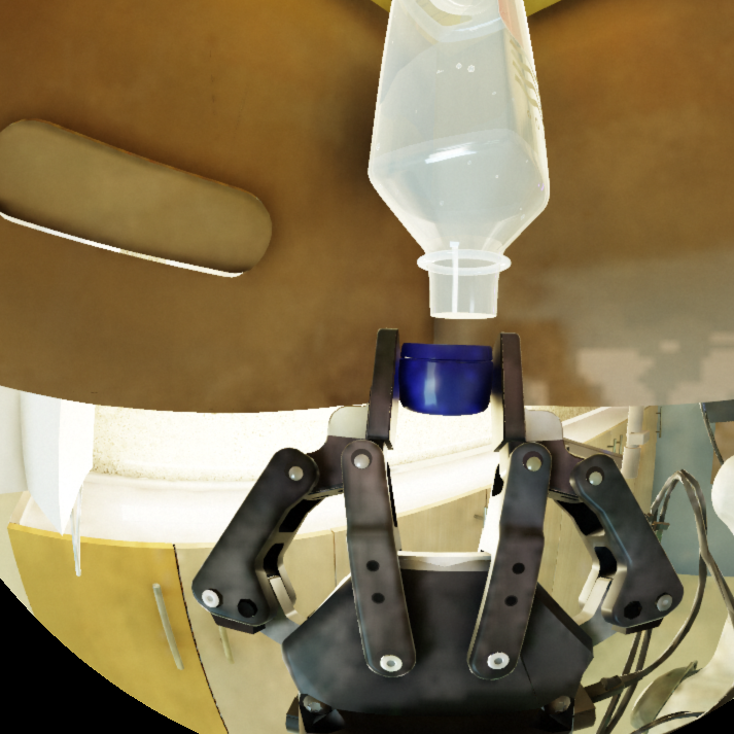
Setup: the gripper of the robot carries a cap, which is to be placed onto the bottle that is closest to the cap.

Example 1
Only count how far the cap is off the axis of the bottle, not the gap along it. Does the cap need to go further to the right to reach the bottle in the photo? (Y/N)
Y
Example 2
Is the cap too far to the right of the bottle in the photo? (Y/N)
N
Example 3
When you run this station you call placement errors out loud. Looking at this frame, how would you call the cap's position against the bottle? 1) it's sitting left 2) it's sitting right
1
